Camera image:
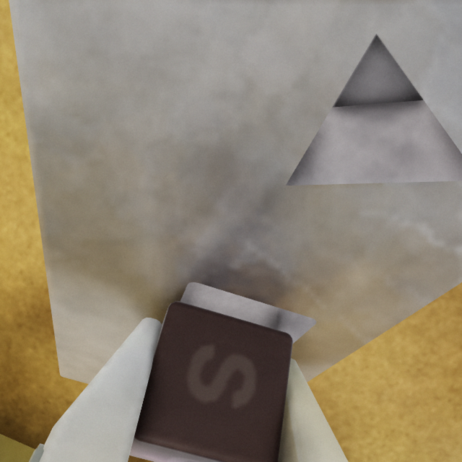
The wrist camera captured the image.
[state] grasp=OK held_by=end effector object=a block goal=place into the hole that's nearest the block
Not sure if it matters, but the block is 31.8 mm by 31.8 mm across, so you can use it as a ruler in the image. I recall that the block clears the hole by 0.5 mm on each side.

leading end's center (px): (220, 335)
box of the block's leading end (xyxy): [157, 296, 295, 366]
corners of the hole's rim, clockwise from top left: (189, 280), (319, 320), (273, 360), (167, 329)
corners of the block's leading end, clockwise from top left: (172, 296), (295, 332), (258, 366), (157, 338)
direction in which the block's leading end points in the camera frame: [0.19, -0.81, 0.56]
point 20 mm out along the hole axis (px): (221, 401)
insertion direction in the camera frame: [0.19, -0.80, 0.58]
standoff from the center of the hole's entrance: 2.1 mm
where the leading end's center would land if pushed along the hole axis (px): (221, 328)
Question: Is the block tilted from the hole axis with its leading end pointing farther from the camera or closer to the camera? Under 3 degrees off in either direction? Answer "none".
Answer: none
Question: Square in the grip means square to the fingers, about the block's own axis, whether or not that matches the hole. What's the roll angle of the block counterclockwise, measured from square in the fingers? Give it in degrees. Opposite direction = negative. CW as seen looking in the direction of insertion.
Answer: 1
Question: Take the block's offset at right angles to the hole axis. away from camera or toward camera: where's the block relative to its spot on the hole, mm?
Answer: away from camera, 4.1 mm
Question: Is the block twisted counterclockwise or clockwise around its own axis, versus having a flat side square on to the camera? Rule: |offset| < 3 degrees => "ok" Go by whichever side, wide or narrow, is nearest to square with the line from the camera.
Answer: clockwise
